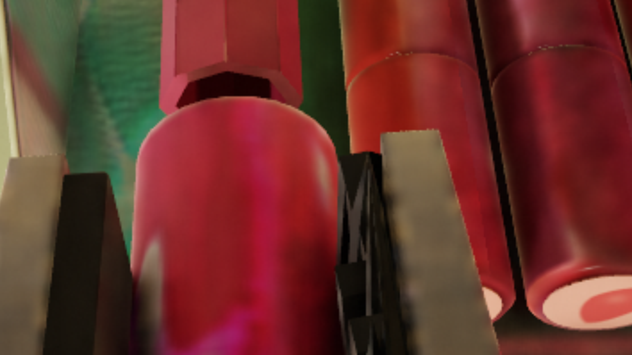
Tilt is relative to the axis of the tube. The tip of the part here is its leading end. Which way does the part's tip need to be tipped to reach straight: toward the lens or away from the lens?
Toward the lens, by 12°.

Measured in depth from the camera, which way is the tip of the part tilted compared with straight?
Away from the camera

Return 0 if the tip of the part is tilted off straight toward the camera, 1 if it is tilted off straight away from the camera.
1

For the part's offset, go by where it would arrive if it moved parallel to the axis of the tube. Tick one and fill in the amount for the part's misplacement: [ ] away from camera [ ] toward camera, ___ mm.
Toward camera, 2 mm
